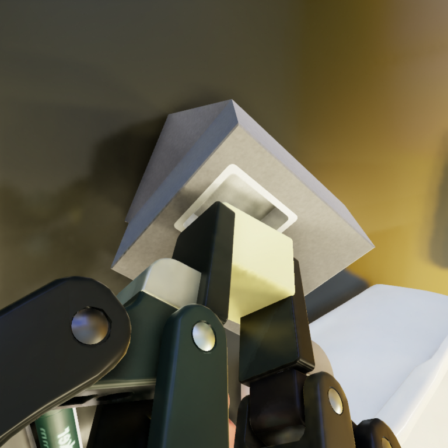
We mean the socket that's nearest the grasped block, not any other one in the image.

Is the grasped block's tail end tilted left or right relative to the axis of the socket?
Left

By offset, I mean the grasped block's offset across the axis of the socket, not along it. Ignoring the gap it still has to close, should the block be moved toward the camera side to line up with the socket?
Yes

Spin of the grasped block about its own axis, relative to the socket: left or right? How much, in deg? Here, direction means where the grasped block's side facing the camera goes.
Left, 9.3°

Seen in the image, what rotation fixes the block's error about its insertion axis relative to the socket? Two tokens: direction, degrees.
clockwise 9.3

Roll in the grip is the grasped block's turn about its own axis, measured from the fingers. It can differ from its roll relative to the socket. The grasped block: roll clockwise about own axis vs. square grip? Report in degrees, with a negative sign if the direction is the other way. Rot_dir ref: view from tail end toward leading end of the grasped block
-9.1

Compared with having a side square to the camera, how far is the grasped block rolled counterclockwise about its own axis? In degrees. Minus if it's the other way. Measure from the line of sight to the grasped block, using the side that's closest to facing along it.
-28.3

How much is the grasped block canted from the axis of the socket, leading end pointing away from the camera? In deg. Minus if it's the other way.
-9.2

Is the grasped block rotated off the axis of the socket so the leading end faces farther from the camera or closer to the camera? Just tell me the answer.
Closer

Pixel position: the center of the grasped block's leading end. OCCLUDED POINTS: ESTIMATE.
[237, 241]

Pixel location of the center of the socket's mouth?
[235, 221]

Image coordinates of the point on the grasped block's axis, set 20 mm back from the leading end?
[230, 290]

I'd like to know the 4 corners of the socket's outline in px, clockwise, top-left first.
[232, 171], [290, 218], [238, 262], [181, 225]

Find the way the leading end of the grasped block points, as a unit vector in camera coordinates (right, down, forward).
[0.13, -0.70, 0.70]

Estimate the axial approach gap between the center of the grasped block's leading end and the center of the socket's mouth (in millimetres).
8 mm

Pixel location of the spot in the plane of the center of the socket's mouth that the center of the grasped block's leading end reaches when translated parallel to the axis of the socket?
[235, 228]
